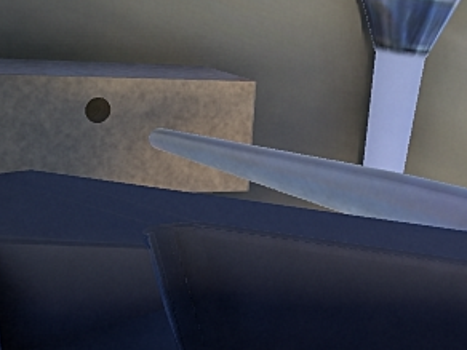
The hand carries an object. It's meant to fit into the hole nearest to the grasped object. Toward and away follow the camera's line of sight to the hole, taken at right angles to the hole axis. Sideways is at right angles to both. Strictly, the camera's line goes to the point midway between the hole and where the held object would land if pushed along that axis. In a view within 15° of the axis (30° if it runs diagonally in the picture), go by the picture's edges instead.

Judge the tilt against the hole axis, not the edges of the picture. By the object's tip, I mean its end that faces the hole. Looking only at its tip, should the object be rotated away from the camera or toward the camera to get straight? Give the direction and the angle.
Away from the camera, 6°

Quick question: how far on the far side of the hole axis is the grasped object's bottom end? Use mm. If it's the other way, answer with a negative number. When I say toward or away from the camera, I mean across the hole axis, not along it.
3

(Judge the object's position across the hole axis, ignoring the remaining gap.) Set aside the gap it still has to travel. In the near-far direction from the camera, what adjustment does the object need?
Move it nearer the camera.

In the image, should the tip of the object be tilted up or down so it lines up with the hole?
up

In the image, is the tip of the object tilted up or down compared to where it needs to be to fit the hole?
down

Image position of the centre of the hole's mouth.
x=97, y=110

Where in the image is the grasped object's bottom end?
x=155, y=137

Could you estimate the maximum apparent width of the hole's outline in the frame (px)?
27

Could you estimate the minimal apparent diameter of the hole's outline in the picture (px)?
25

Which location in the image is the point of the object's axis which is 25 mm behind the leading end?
x=217, y=154

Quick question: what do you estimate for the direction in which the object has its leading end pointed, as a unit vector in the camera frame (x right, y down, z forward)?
[-0.54, -0.03, 0.84]

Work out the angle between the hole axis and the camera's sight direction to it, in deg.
16

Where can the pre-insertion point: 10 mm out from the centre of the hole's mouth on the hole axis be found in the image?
x=109, y=116

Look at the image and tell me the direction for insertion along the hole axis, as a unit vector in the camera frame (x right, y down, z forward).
[-0.42, -0.07, 0.91]

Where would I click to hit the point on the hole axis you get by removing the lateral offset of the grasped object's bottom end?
x=140, y=133

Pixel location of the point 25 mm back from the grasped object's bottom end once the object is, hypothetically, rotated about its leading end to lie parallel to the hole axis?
x=199, y=161

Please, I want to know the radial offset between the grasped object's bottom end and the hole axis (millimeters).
3
